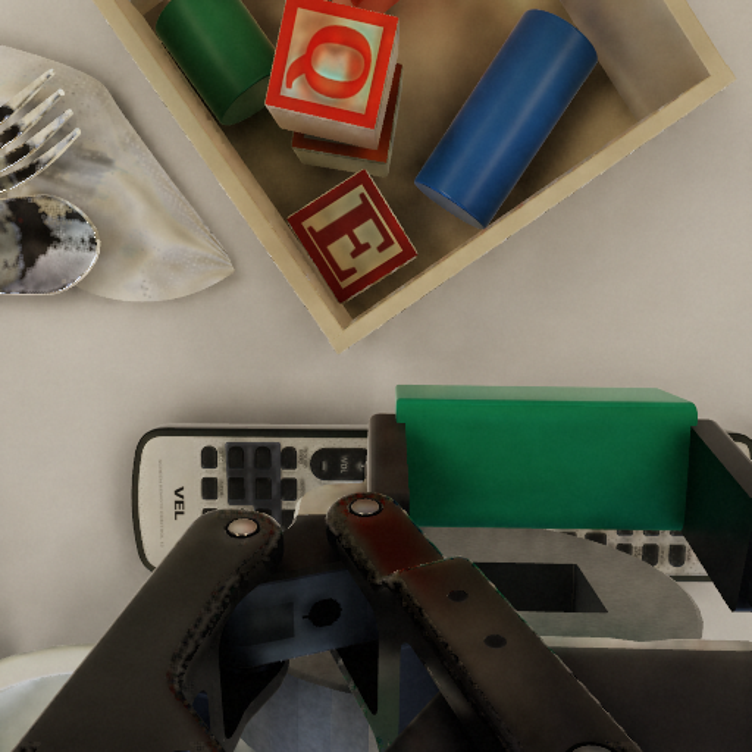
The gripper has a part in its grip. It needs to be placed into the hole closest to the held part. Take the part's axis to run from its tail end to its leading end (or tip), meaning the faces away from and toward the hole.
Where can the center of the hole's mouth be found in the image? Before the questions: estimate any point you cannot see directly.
x=451, y=583
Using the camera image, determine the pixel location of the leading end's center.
x=531, y=513
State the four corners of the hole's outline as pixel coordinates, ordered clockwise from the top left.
x=318, y=558, x=576, y=563, x=609, y=613, x=304, y=606
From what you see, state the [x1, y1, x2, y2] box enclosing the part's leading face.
[393, 495, 691, 534]
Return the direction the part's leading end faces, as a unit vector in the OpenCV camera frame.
[-0.01, 0.99, 0.12]
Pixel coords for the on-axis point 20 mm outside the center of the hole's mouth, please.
x=453, y=498
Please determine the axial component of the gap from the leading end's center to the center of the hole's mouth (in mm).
18.4 mm
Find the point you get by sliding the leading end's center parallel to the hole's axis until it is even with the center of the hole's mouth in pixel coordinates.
x=528, y=594
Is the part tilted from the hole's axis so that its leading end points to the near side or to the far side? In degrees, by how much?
far side, 1°
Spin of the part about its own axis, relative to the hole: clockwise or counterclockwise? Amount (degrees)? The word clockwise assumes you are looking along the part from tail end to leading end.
counterclockwise, 1°
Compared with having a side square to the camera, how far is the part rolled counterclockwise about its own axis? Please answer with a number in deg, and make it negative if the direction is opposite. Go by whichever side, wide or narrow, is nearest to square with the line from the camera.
11
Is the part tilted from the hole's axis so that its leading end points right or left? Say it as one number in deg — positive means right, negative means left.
0
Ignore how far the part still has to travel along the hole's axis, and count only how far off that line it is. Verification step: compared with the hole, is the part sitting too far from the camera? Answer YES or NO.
NO
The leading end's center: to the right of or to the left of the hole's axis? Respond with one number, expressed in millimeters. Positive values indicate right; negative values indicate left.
17.3
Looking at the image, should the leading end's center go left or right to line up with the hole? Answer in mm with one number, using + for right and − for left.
-17.3
